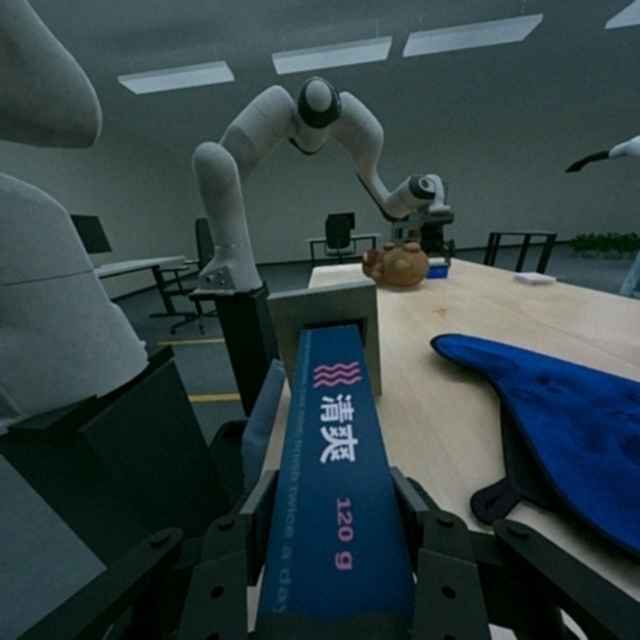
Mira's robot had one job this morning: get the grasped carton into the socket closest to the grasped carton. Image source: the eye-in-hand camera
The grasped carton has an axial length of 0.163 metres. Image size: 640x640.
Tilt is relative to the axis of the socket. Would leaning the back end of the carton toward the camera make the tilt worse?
No
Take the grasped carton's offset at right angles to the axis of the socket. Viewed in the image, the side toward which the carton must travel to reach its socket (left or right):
Right
